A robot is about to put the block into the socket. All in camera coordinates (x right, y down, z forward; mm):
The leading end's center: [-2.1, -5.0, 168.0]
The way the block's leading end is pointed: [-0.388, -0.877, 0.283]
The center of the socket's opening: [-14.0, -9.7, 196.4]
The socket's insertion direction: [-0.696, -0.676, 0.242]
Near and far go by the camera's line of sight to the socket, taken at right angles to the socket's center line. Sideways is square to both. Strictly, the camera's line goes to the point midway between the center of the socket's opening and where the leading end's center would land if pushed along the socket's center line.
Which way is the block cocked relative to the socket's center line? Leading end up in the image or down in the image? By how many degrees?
21.1° up
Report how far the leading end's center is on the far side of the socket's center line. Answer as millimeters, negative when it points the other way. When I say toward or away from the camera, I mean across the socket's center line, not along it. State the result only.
-24.7
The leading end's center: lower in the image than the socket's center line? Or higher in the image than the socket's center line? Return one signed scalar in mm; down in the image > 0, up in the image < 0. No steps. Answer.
-4.9
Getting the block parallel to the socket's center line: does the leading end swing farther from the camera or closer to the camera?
closer
